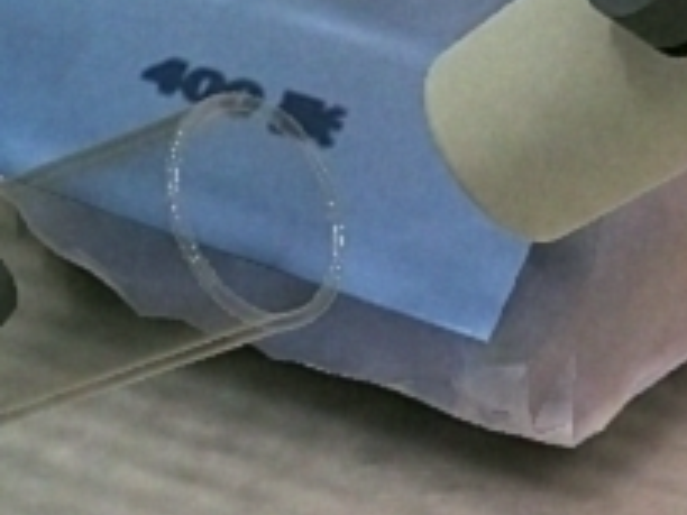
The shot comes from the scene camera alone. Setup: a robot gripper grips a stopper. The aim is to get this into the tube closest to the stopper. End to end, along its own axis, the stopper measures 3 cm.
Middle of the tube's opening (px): (263, 209)
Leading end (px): (491, 152)
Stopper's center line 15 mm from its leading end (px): (643, 55)
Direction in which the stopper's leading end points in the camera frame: [-0.81, 0.46, 0.37]
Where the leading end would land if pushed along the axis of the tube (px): (164, 271)

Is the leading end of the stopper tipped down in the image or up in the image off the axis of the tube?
Down

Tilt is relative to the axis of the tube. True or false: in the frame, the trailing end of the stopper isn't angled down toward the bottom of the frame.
True

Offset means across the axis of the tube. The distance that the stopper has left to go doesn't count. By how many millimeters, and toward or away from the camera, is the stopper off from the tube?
13.8 mm toward the camera.

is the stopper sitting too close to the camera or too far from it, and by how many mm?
too close to the camera, 13.8 mm

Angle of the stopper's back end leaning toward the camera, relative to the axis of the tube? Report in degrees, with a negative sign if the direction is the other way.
-9
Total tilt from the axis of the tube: 14°
